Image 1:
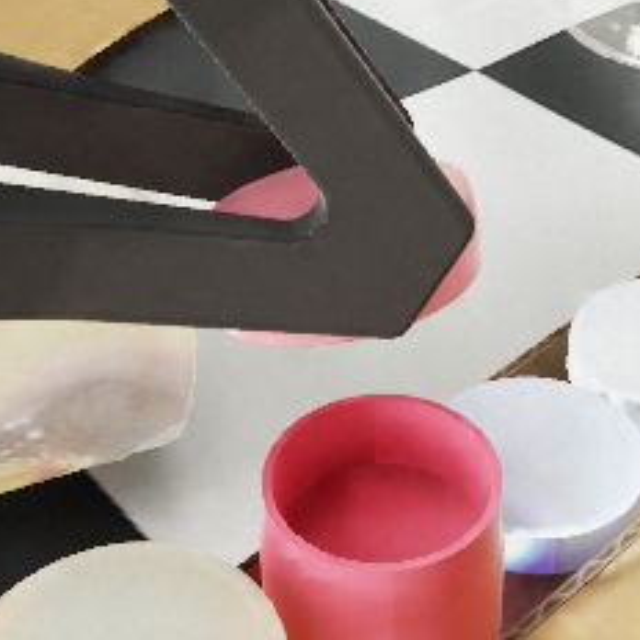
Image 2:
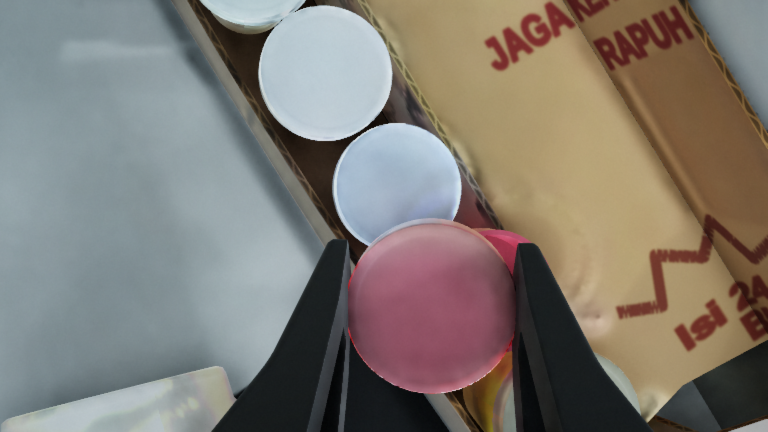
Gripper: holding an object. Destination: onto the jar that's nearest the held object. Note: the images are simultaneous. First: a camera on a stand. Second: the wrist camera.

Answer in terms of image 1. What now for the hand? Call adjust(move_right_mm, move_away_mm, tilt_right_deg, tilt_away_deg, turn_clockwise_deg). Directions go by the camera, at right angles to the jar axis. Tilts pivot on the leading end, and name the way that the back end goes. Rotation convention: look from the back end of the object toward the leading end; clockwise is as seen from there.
adjust(3.6, -16.1, 9, -12, 0)
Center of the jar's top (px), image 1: x=382, y=475
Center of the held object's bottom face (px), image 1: x=346, y=278
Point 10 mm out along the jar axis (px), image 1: x=382, y=400
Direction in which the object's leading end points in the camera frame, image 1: [0.16, 0.95, 0.27]
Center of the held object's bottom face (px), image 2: x=431, y=300
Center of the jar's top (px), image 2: x=495, y=291
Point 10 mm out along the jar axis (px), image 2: x=511, y=293
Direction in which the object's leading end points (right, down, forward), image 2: [0.05, -0.09, 0.99]
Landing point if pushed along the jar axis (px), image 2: x=415, y=296
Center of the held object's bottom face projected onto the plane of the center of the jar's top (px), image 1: x=348, y=371
